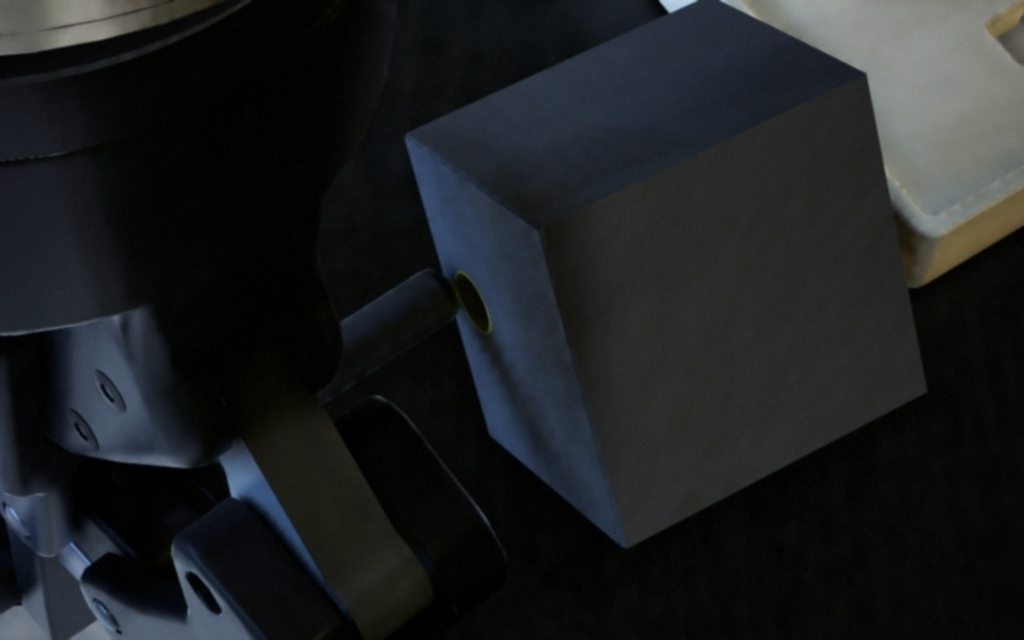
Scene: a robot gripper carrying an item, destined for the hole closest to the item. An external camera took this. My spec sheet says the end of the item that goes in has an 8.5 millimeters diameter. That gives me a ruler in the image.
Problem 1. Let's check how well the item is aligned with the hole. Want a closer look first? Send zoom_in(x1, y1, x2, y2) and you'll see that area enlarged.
zoom_in(300, 170, 590, 460)
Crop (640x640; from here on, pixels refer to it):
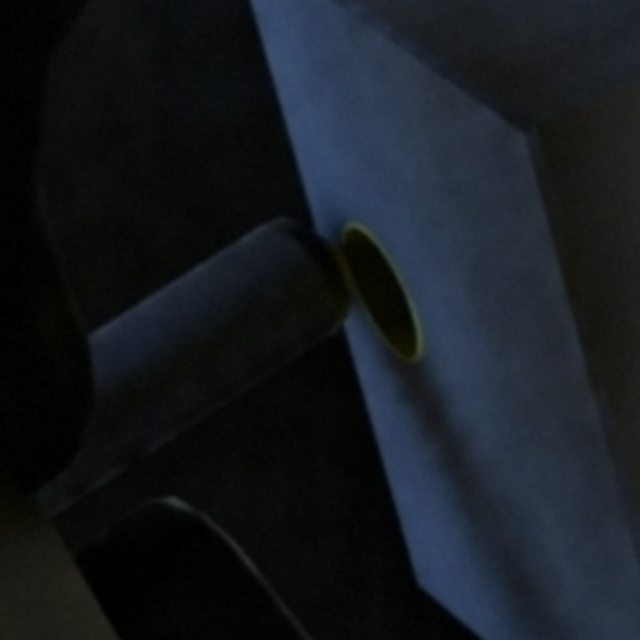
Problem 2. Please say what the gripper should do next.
Tilt the item's back end 7 degrees toward the top of the picture and 10 degrees away from the viewer, pivoting on its leading end. Move the item 3.5 mm toward the bottom of the picture and 2.5 mm toward the viewer. Then guide it straight in.
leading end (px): [334, 255]
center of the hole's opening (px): [381, 292]
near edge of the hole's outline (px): [401, 283]
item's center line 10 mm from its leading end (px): [220, 329]
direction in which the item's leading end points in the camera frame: [0.74, -0.49, 0.47]
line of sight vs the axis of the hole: 73 degrees
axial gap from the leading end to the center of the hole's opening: 1.0 mm
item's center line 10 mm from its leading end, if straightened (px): [203, 318]
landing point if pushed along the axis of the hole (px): [348, 249]
